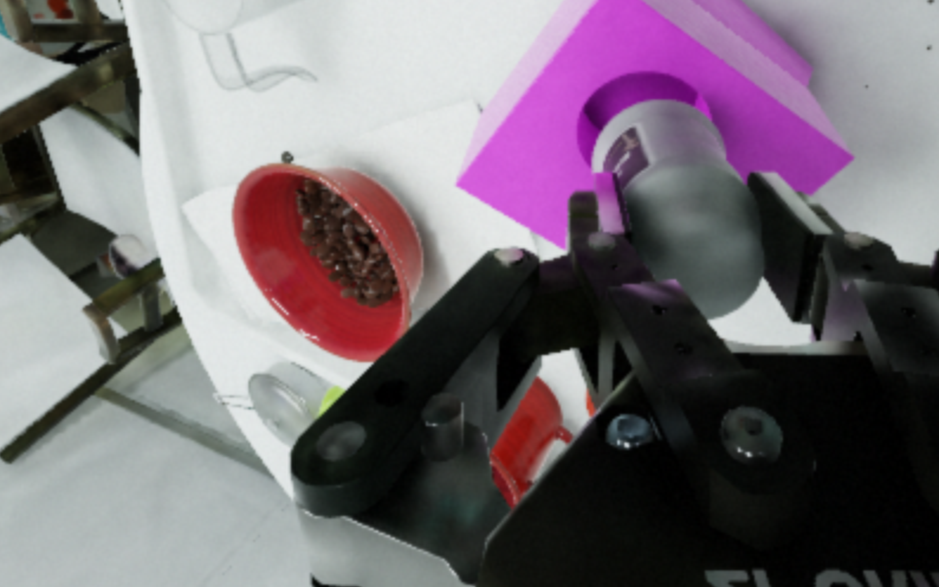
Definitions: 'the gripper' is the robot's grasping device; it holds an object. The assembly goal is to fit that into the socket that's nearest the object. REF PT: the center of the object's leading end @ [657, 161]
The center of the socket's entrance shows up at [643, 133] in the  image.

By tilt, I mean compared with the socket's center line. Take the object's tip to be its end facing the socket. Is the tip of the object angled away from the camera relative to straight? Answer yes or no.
yes

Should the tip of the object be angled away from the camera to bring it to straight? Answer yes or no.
no

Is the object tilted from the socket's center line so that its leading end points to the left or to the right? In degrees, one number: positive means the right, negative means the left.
-5

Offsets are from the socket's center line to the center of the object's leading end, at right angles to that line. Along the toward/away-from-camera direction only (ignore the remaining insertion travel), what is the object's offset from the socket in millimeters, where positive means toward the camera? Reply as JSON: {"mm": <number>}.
{"mm": -4}

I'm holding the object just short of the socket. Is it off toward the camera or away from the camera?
It's off away from the camera.

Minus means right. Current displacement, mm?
-3 mm

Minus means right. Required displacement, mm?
3 mm

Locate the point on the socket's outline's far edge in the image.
[651, 188]

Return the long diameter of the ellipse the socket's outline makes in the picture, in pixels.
136 px

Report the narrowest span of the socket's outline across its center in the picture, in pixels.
117 px

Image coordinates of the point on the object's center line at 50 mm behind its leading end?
[687, 232]

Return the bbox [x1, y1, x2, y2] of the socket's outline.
[576, 71, 712, 189]

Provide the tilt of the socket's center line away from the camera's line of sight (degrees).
29°

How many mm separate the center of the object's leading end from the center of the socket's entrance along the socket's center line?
13 mm

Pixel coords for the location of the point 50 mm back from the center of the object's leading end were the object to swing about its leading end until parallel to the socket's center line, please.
[672, 260]
